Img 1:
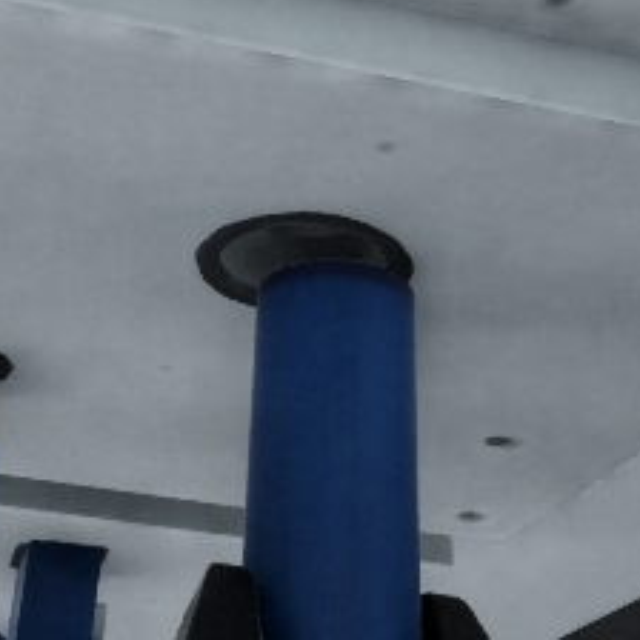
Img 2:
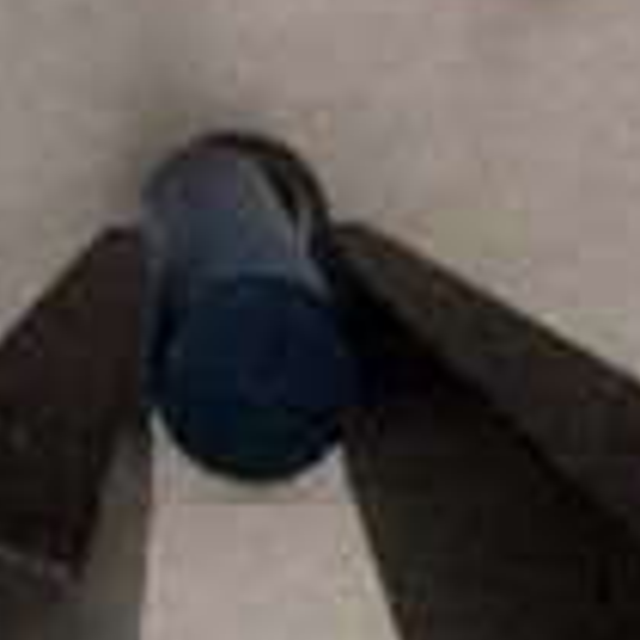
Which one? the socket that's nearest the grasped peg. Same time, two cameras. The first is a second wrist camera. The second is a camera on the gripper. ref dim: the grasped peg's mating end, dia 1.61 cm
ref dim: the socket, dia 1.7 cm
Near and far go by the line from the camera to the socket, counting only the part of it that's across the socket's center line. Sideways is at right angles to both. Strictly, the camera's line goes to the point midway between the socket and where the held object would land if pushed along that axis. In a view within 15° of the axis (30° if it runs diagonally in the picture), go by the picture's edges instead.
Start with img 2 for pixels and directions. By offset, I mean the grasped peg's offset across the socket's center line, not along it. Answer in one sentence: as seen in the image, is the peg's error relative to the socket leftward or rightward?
Its error is leftward.
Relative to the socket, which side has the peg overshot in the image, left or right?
Left
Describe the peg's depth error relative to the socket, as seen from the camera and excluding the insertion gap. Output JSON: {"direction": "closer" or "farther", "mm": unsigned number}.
{"direction": "closer", "mm": 3.4}
